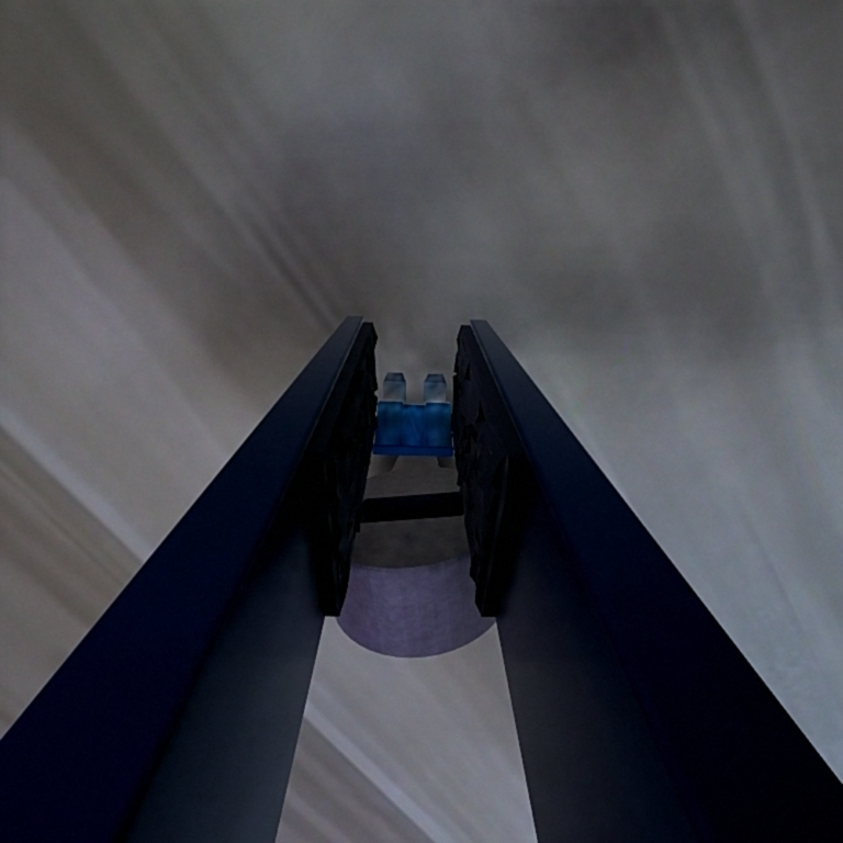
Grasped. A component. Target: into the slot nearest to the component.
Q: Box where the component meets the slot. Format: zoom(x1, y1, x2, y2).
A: zoom(350, 360, 570, 580)
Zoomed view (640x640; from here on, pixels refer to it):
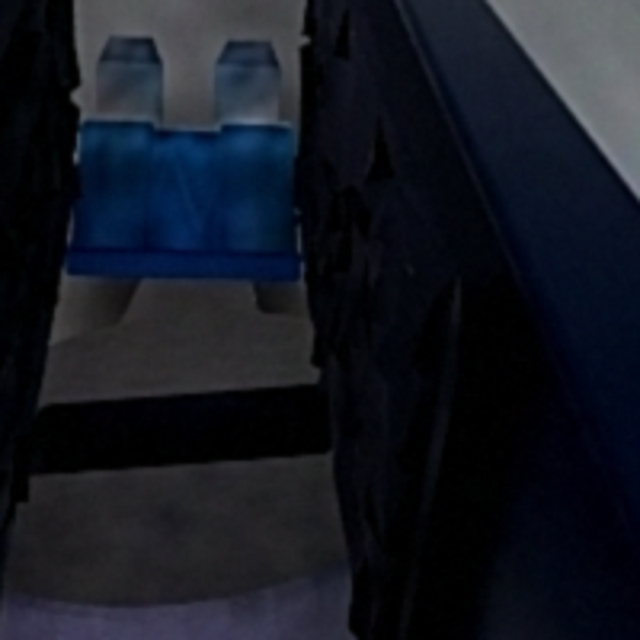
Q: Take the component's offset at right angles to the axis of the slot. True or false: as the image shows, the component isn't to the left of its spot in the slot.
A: True
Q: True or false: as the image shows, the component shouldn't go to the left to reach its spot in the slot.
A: False
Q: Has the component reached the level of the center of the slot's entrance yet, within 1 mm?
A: no
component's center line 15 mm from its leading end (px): [188, 87]
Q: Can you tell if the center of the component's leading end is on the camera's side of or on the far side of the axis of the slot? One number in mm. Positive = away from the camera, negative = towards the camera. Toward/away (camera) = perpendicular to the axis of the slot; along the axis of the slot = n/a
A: +3.4
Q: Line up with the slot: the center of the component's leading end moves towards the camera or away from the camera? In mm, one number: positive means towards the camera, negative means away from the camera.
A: +3.4
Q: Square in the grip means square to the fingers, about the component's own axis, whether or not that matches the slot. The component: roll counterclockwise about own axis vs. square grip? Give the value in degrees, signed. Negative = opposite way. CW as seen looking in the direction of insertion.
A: 0
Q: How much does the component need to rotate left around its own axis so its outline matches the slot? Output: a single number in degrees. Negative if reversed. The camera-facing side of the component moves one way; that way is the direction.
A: +3
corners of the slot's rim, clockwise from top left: [40, 404], [324, 383], [334, 453], [17, 476]
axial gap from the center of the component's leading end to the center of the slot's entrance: 12.3 mm
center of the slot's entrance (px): [178, 427]
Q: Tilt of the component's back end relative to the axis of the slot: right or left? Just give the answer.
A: right
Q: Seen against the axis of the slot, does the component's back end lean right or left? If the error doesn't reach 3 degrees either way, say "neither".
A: right
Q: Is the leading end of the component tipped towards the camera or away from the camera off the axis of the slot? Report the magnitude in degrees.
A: towards, 8 degrees
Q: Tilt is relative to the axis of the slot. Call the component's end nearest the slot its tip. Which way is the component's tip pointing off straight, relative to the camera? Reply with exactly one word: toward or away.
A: toward
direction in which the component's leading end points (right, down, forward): [-0.03, 0.99, 0.17]
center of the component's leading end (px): [183, 271]
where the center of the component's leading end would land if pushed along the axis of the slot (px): [198, 404]
